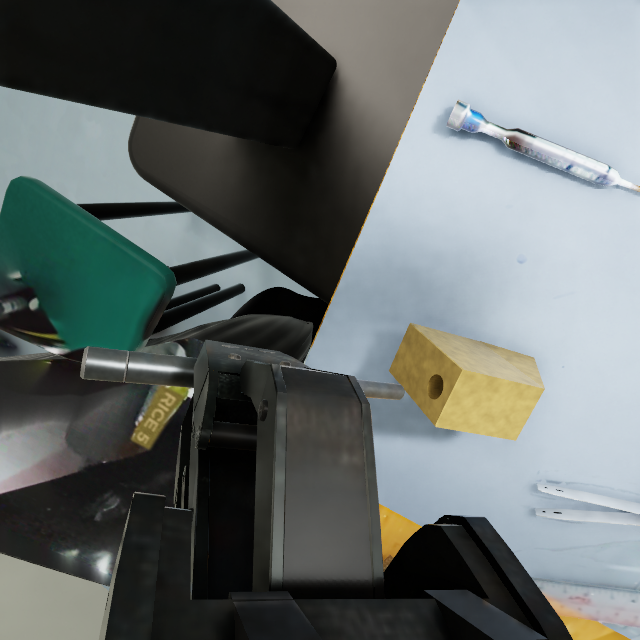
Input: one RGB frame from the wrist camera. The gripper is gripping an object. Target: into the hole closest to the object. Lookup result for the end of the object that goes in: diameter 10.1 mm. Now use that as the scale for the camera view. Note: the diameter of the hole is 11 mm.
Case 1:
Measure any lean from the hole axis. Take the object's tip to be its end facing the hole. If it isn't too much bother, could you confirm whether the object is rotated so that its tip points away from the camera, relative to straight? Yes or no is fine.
Yes

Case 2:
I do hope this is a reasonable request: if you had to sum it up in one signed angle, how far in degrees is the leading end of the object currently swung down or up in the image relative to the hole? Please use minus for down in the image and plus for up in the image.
+5°

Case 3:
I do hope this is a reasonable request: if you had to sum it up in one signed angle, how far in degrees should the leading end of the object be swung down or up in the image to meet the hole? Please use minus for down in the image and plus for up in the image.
-5°
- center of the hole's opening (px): (435, 386)
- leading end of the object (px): (400, 392)
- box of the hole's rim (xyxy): [427, 374, 443, 399]
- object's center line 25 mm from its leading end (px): (348, 387)
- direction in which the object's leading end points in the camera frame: [0.90, 0.14, 0.41]
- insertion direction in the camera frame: [0.90, 0.23, 0.37]

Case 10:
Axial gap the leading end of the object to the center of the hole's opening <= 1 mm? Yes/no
no
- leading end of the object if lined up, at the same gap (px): (401, 379)
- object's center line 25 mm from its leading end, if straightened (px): (348, 381)
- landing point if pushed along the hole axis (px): (434, 398)
